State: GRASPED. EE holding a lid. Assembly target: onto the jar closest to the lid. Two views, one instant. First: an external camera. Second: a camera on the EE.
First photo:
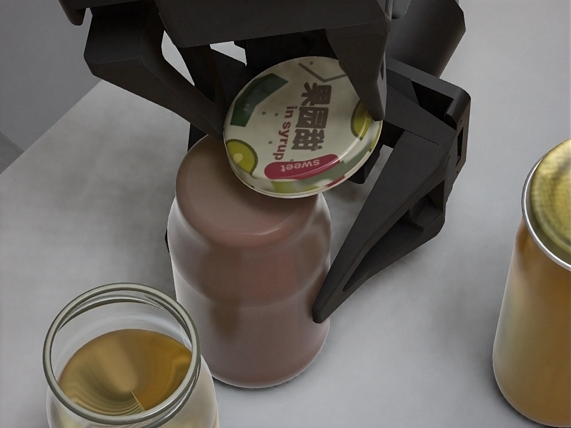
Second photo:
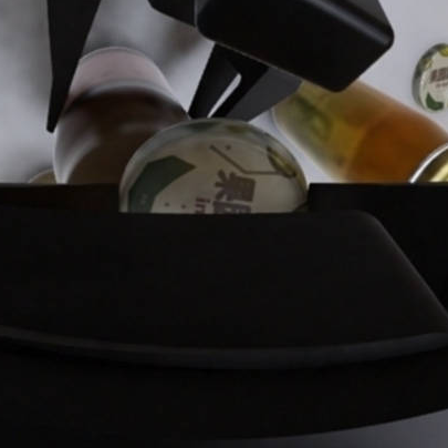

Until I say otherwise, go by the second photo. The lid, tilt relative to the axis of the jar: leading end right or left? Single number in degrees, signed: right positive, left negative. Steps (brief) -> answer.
Leading end at (213,206)
10 mm back along its center line: (213,223)
If it were straight, that would be at (223,224)
The difference has a component of 8.8 px left
At about 3.45 px/mm, that's 8.8 / 3.45 = 2.6 mm
Its tail end leans asin(2.6 / 10) = 15° that way, so its leading end points right
Final answer: 15
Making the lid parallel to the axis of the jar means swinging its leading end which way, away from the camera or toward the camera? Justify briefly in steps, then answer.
Leading end at (213,206)
10 mm back along its center line: (213,223)
If it were straight, that would be at (223,224)
The difference has a component of 3.8 px toward the camera
At about 2.63 px/mm, that's 3.8 / 2.63 = 1.4 mm
Its tail end leans asin(1.4 / 10) = 8° that way, so its leading end points away from the camera
Final answer: Toward
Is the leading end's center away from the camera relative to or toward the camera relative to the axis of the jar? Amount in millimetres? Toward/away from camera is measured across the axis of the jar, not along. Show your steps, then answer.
The second photo: leading end at (213,206), jar at (140,209)
The first photo: leading end at (304,132), jar at (246,179)
Let g be the gap along the axis, d the offset away from the second photo's camera, and s the offset to the right in the second photo
s ≈ 22.7 mm
In the second photo it looks 4.9 mm out along the axis: 0.57 g + 0.81 d - 0.11 s = 4.9
In the first photo it looks 15.9 mm out along the axis: 0.52 g - 0.84 d + 0.13 s = 15.9
Solving: g = 18.6 mm, d = -3.9 mm
Final answer: Toward, 3.9 mm
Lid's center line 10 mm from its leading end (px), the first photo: (296,115)
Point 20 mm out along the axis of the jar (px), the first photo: (245,150)
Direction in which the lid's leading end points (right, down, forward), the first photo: [0.29, 0.56, 0.78]
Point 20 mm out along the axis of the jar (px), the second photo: (149,244)
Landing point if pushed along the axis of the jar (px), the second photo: (198,177)
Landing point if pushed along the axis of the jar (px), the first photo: (304,159)
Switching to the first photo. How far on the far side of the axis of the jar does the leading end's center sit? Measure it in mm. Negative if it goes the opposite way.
8.0
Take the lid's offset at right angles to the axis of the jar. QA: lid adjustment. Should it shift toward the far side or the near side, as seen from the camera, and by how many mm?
Near side, 8.0 mm
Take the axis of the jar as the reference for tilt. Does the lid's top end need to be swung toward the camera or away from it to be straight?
The top end needs to be swung toward the camera.
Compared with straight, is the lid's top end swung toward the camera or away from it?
The top end is swung away from the camera.
